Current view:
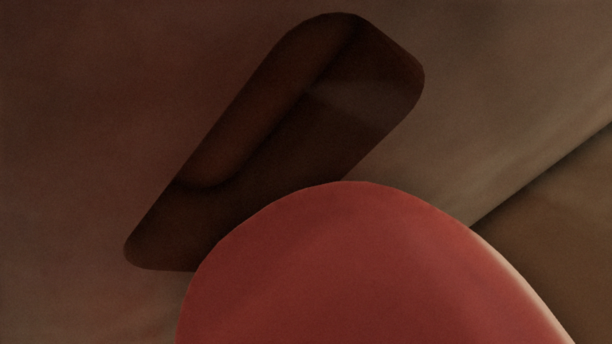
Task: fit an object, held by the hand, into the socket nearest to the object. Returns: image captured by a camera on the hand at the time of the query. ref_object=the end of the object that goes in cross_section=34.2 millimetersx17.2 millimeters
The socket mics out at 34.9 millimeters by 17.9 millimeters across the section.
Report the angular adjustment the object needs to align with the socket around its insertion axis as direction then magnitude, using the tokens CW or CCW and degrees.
CCW 10
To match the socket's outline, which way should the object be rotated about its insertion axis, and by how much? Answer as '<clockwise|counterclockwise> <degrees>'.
counterclockwise 10
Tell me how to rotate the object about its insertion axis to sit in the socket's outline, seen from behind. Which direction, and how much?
Counterclockwise, 10 degrees
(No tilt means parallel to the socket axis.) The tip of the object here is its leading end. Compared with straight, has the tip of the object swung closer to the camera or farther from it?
closer
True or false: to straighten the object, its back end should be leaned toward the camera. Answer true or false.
true
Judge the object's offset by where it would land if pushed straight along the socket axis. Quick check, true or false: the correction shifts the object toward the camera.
True
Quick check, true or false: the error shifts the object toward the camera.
False
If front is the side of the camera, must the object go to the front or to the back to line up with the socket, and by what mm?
To the front, 6.2 mm.
